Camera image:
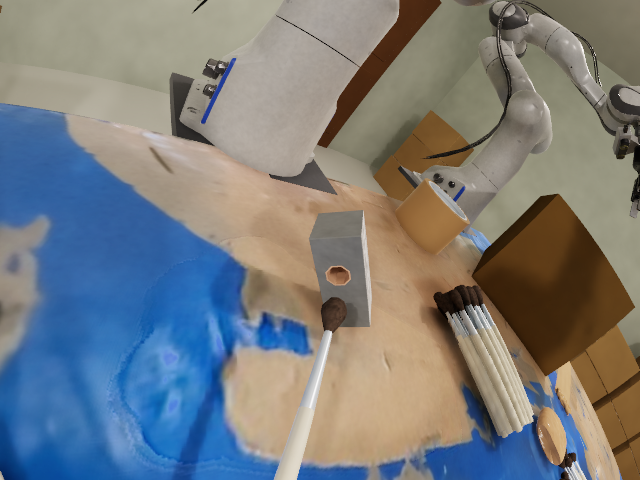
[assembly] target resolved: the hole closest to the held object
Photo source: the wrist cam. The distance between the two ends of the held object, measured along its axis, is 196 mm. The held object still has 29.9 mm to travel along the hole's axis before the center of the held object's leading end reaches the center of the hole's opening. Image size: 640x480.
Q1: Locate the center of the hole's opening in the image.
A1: (338, 275)
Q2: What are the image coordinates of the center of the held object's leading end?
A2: (336, 301)
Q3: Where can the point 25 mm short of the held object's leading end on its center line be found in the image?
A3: (325, 341)
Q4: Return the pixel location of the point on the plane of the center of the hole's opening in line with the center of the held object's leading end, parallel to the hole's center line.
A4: (342, 265)
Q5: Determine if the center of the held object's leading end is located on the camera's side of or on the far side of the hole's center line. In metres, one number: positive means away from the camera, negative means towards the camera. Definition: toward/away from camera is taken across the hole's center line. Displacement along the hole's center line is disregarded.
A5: -0.0081
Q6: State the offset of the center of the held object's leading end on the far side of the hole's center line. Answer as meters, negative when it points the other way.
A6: -0.0081
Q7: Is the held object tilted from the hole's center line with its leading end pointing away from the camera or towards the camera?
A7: Towards
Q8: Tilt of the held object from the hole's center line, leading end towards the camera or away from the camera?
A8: Towards
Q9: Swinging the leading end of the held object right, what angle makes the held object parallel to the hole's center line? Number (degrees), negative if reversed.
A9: -3.4
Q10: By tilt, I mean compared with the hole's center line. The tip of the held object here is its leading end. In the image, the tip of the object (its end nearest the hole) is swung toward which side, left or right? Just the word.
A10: right
